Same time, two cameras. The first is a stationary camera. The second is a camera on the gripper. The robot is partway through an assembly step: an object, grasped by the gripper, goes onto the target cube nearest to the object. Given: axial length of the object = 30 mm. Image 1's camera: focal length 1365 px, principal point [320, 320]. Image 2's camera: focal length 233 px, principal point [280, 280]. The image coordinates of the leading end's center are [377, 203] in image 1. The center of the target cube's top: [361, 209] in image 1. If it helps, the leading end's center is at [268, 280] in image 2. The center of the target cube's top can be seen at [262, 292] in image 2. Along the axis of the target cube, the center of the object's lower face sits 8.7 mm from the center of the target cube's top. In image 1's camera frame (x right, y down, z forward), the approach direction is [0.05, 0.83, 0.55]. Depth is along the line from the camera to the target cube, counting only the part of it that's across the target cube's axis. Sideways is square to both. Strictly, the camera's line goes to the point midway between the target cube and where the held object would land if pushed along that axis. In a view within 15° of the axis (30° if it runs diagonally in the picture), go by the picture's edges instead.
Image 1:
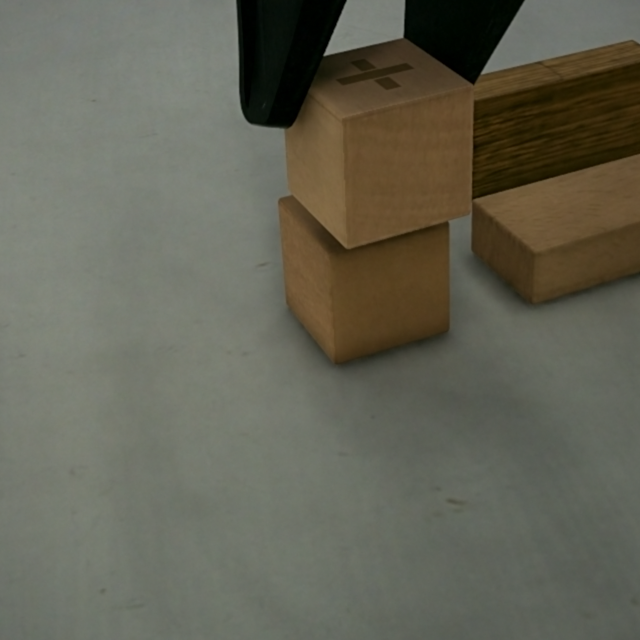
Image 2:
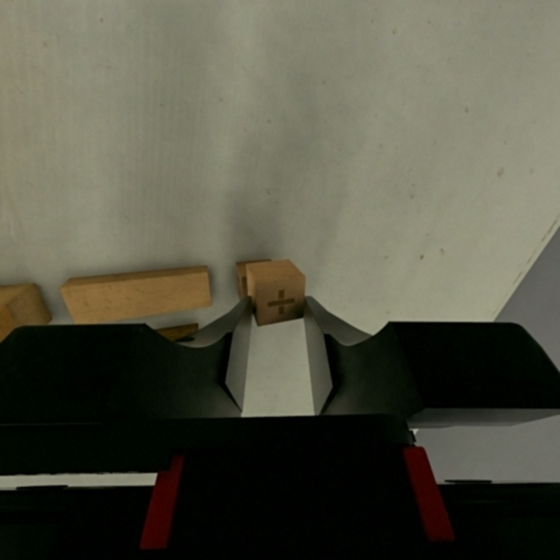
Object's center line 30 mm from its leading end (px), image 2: [281, 302]
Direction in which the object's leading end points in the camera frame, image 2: [-0.30, -0.42, 0.86]
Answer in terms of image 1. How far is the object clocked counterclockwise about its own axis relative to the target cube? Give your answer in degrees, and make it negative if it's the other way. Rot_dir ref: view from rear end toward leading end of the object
2
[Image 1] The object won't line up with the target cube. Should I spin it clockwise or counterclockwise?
Spin it 2° clockwise.
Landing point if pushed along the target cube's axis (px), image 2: [265, 275]
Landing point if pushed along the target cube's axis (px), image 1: [379, 238]
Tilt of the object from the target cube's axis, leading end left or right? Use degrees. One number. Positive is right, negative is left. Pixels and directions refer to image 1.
-1
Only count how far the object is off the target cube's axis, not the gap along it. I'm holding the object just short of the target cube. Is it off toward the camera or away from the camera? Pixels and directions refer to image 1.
It's off toward the camera.
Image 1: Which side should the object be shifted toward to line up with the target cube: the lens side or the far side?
the far side
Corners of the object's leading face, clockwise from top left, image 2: [245, 263], [289, 258], [288, 296], [248, 302]
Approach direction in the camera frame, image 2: [-0.30, -0.42, 0.85]
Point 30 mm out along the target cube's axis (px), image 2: [273, 314]
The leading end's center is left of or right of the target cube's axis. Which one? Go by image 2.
Right
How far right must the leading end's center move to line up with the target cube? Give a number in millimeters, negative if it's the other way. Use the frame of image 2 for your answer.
-8
